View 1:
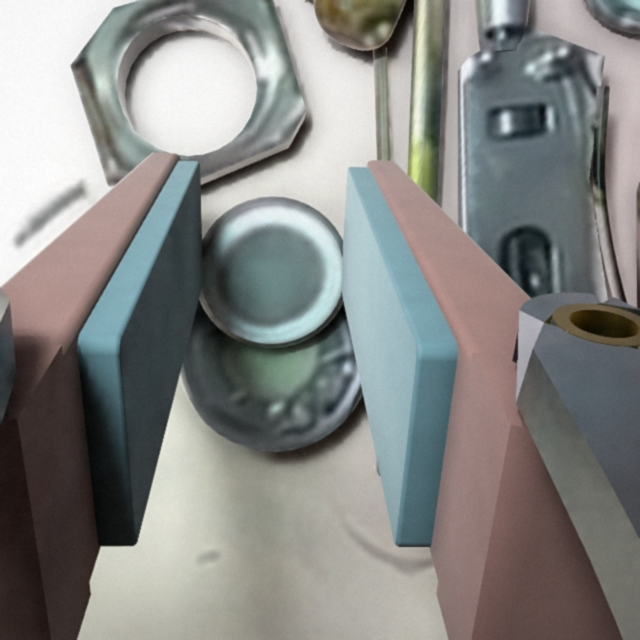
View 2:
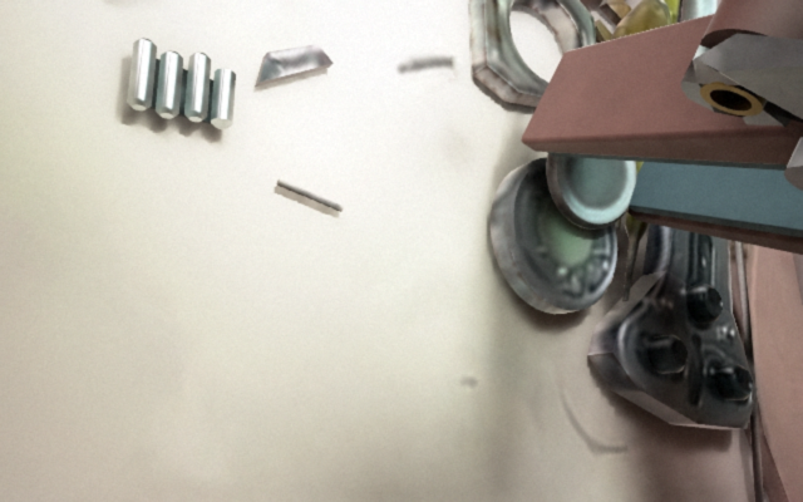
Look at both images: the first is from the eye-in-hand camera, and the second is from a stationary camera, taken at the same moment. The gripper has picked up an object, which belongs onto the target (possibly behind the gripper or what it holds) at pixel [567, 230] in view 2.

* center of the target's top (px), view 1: (274, 351)
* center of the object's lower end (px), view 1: (272, 272)
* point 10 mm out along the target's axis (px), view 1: (274, 355)
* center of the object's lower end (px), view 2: (587, 173)
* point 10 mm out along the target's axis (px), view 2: (605, 218)
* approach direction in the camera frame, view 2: [-0.54, 0.22, 0.81]
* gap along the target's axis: 4 mm
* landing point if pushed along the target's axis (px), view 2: (575, 178)
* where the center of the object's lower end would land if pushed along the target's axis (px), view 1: (272, 273)

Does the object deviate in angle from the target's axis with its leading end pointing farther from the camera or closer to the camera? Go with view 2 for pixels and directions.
farther

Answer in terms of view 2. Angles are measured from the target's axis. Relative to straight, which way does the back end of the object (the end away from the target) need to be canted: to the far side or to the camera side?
Far side

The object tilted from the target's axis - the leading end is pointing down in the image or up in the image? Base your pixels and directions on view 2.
up

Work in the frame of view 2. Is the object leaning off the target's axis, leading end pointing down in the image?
no

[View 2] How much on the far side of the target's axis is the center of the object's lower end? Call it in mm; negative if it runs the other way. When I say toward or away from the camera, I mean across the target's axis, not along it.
+8

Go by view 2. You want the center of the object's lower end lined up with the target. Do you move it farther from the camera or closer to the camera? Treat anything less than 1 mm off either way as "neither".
closer

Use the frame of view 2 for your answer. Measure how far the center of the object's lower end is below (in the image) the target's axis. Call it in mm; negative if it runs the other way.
-10

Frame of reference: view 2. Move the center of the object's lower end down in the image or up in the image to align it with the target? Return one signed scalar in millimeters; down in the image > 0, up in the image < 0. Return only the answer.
+10
